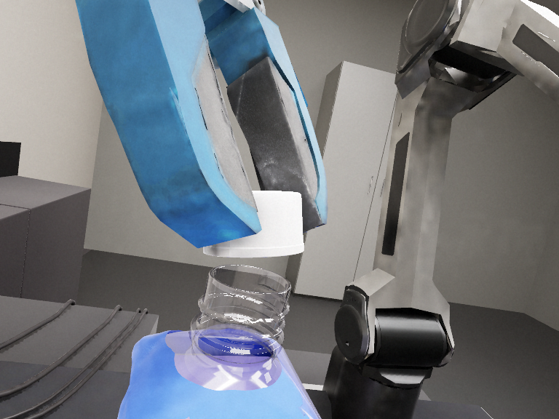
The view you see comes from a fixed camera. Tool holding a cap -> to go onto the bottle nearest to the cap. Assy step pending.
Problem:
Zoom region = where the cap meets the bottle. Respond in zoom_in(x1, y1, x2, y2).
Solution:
zoom_in(170, 180, 330, 340)
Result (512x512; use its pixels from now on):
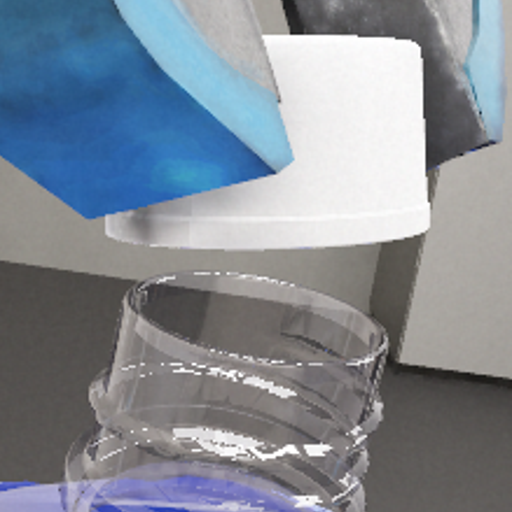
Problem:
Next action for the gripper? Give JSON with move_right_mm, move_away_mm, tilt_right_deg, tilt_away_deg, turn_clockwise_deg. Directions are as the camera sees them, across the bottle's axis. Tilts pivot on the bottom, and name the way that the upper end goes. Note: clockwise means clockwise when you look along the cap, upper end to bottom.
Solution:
{"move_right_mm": 0.8, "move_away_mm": -2.7, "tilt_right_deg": 11, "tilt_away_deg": -8, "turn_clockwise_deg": 0}
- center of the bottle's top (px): [259, 310]
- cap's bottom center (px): [269, 228]
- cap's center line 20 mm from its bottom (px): [268, 71]
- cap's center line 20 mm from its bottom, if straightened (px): [298, 75]
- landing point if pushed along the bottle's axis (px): [254, 302]
